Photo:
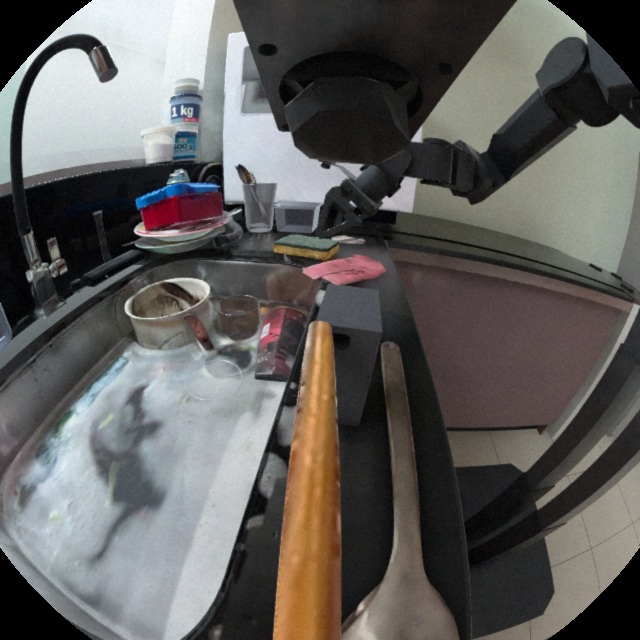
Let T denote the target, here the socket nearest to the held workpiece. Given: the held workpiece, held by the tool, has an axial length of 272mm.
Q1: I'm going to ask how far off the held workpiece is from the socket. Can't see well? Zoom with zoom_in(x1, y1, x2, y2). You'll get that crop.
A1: zoom_in(260, 280, 400, 420)
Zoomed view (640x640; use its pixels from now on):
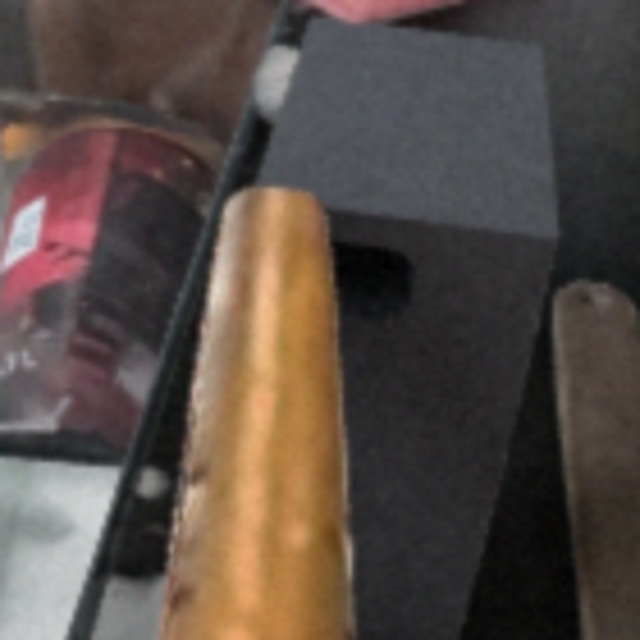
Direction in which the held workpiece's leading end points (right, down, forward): [0.02, -0.58, 0.82]
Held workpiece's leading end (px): [274, 217]
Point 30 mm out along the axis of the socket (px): [317, 460]
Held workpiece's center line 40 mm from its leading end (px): [263, 510]
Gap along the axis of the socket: 4.6 mm
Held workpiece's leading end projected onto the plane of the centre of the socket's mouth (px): [280, 195]
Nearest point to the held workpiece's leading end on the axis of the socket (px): [346, 304]
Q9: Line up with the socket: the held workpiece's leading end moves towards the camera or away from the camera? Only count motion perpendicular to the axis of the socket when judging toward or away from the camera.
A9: Away
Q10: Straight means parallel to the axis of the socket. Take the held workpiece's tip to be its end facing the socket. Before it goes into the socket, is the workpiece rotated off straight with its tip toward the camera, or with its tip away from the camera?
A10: It's rotated with its tip toward the camera.
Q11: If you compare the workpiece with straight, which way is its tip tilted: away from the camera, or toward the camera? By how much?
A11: Toward the camera, 4 degrees
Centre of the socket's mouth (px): [350, 281]
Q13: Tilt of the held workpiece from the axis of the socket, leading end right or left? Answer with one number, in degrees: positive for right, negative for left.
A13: -8
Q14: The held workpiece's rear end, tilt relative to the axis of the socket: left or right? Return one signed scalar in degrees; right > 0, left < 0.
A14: 8
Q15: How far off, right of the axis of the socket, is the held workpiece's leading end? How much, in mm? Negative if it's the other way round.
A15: -9.7
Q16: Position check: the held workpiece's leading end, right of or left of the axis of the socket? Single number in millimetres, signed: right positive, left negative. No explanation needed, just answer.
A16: -9.7
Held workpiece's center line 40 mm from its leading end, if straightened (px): [198, 476]
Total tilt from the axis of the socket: 9°
